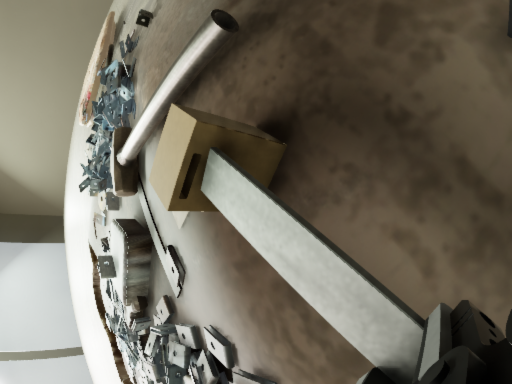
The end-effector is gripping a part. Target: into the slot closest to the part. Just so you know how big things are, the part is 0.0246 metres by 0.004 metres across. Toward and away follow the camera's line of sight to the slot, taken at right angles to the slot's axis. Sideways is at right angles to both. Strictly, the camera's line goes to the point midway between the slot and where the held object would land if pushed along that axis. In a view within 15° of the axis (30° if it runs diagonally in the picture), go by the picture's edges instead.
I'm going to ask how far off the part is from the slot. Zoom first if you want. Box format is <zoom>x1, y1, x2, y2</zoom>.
<zoom>160, 80, 350, 270</zoom>
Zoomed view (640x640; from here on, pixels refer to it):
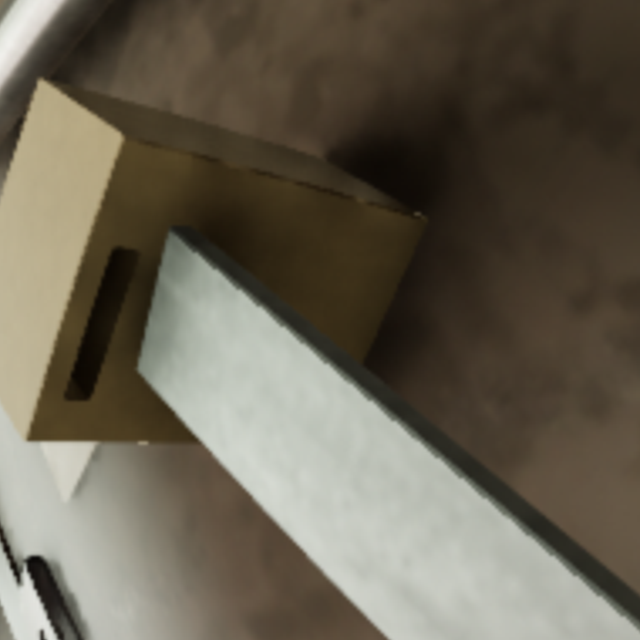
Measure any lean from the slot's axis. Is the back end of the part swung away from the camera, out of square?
Yes
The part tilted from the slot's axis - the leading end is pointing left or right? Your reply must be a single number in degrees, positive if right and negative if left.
-0.1
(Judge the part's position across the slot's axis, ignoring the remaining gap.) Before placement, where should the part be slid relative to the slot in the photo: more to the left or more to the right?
It should be slid more to the left.
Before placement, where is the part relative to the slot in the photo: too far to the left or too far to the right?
It's too far to the right.
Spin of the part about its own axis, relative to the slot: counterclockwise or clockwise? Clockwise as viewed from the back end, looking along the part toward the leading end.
counterclockwise
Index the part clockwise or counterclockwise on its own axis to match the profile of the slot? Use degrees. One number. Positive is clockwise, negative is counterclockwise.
9.5
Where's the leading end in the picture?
(161, 299)
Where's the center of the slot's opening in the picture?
(100, 327)
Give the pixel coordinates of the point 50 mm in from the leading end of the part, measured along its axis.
(382, 509)
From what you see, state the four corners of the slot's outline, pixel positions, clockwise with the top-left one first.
(113, 245), (141, 250), (90, 401), (62, 400)
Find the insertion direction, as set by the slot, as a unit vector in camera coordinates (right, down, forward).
[-0.59, -0.50, 0.63]
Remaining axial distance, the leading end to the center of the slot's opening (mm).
1 mm
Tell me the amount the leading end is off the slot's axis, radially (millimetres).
10 mm
